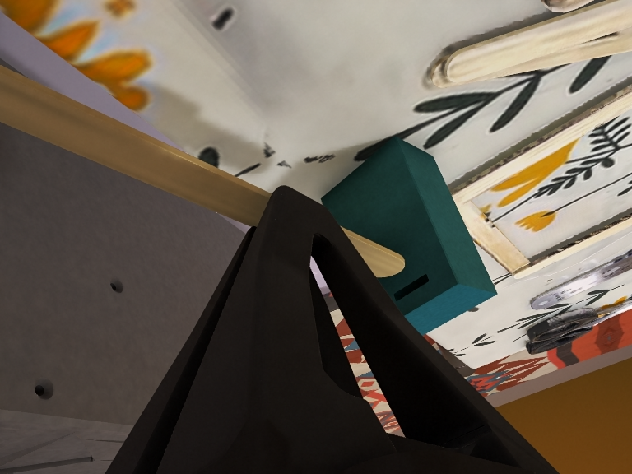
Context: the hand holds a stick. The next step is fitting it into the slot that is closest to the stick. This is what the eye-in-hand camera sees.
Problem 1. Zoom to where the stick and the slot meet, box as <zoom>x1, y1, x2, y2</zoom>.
<zoom>350, 220, 470, 340</zoom>
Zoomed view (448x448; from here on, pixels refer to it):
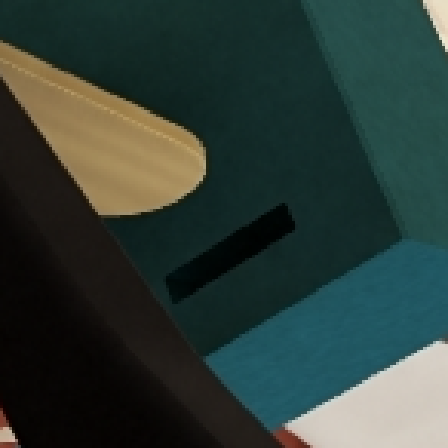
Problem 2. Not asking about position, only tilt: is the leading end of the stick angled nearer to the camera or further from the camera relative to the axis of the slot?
nearer
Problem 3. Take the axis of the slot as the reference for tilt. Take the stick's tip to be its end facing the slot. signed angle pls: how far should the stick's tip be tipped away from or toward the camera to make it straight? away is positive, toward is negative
+7°
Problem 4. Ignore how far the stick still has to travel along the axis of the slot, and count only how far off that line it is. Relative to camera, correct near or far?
Far
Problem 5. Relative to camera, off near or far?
Near
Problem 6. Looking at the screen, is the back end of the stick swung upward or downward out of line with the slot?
upward
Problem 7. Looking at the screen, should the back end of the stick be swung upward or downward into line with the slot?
downward
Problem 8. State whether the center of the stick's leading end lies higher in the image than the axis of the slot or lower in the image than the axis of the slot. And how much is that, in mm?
3.7 mm higher
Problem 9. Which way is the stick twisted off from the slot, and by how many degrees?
Clockwise, 8°
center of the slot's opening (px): (228, 254)
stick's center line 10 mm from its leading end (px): (82, 150)
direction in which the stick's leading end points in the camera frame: [0.75, 0.33, 0.57]
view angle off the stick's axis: 46°
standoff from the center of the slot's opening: 9.9 mm
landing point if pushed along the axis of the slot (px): (253, 211)
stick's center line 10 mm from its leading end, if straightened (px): (89, 170)
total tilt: 10°
